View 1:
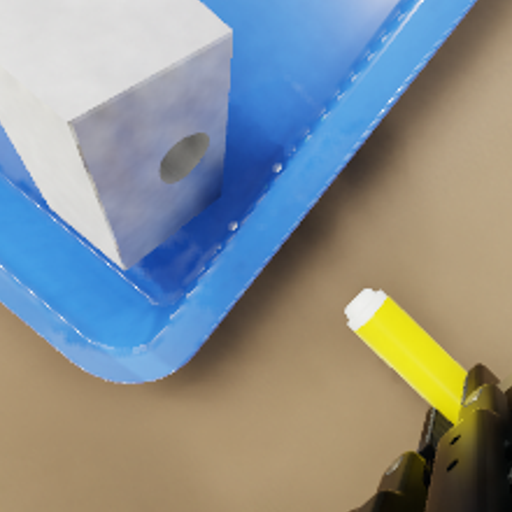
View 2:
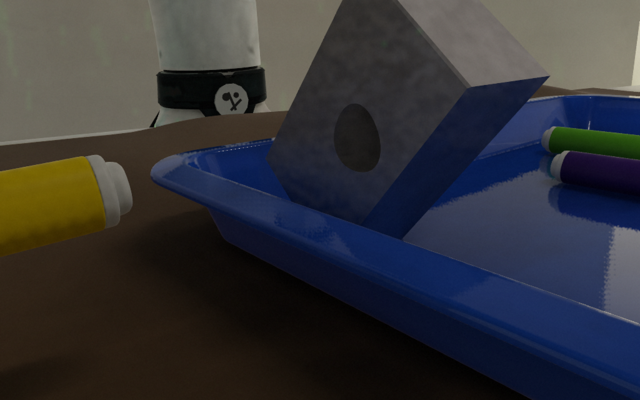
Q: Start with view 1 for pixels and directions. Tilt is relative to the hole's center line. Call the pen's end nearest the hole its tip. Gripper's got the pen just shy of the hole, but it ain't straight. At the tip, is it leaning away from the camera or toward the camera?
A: Toward

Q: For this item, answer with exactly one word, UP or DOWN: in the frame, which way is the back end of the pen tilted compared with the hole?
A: DOWN

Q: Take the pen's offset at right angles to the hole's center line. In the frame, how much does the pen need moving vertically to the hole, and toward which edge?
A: 1.6 mm, toward the bottom edge

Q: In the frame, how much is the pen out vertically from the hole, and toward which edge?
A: 1.6 mm, toward the top edge

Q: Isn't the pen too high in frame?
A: Yes
